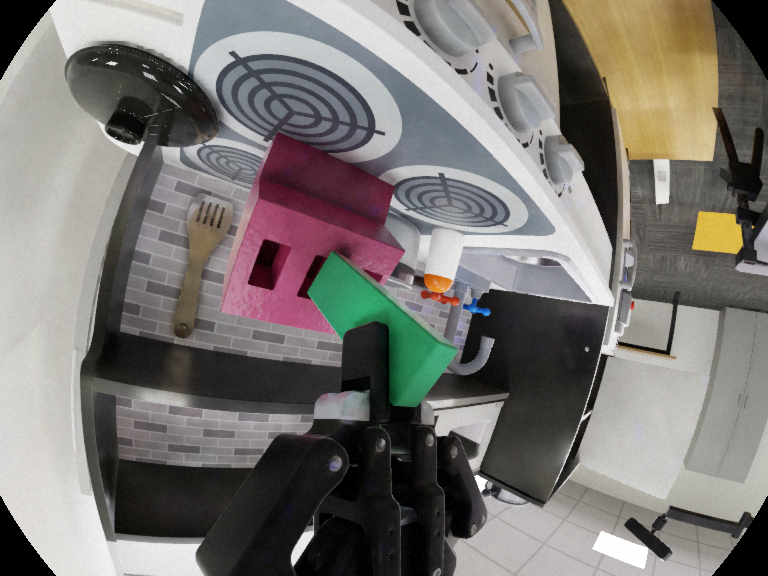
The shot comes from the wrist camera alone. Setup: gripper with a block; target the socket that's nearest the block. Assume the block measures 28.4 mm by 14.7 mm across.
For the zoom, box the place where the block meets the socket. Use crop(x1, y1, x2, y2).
crop(190, 140, 490, 440)
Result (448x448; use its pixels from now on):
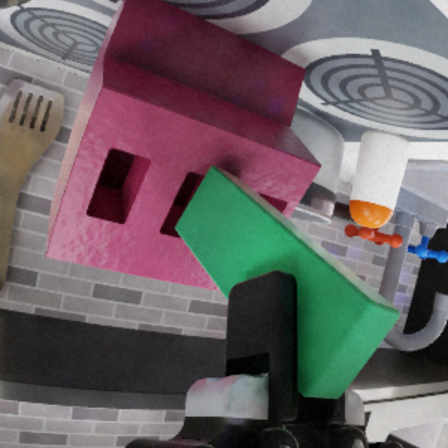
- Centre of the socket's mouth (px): [191, 208]
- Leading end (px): [206, 202]
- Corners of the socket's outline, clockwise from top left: [188, 170], [225, 182], [194, 241], [158, 233]
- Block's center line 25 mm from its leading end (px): [235, 232]
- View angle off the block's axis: 34°
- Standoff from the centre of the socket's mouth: 3.7 mm
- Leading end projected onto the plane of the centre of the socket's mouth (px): [204, 197]
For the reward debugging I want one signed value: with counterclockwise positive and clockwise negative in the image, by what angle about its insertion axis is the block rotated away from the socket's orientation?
-11°
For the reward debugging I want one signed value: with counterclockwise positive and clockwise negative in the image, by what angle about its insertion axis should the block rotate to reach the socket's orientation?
11°
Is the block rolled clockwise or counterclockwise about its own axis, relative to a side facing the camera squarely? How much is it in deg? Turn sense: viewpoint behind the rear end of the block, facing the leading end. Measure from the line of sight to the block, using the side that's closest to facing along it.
18° counterclockwise
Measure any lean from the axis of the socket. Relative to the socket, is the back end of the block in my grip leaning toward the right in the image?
Yes
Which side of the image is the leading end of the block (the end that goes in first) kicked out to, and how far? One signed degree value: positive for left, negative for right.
12°
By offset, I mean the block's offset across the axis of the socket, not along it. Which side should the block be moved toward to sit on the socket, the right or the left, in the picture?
left
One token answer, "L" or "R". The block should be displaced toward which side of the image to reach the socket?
L
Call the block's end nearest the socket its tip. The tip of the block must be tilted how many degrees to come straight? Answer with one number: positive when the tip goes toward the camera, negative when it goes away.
+5°
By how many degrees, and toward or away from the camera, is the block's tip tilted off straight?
5 degrees, away from the camera.
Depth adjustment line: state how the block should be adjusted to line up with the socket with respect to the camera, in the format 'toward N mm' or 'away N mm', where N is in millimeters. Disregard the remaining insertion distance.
away 2.6 mm
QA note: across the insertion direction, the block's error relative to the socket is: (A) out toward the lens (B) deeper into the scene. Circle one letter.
A
